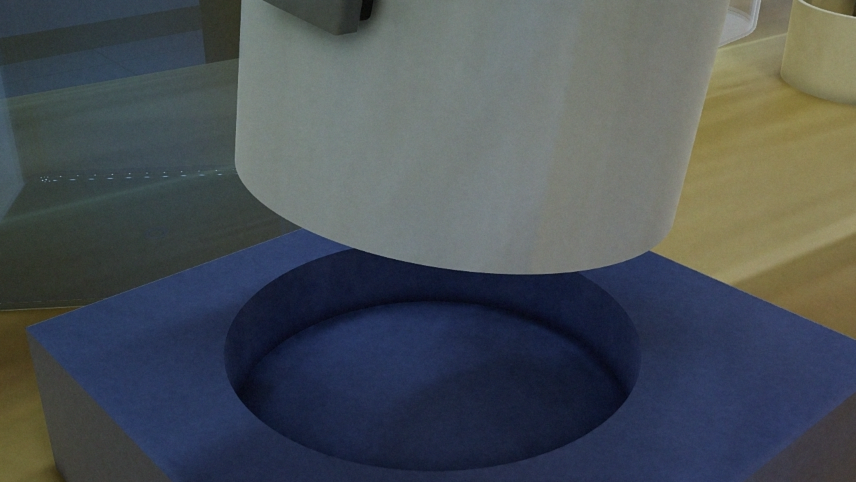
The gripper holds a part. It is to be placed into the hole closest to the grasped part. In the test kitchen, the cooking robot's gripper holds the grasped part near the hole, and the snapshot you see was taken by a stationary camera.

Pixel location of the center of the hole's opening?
(432, 333)

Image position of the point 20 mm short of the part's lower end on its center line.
(471, 68)

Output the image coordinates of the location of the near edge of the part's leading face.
(459, 270)

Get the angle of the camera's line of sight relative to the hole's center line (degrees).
57

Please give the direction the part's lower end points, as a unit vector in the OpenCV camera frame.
[-0.12, 0.90, 0.43]

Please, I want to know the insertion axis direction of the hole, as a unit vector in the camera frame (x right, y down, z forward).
[0.00, 0.89, 0.46]

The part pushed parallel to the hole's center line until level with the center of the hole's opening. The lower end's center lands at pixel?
(453, 330)

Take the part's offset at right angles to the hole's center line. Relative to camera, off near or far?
Far

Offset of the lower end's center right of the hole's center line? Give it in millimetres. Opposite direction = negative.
4

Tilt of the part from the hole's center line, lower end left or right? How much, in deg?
7° left

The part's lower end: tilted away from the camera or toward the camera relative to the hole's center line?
Toward

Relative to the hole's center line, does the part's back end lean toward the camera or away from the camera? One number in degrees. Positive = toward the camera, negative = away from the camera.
-2
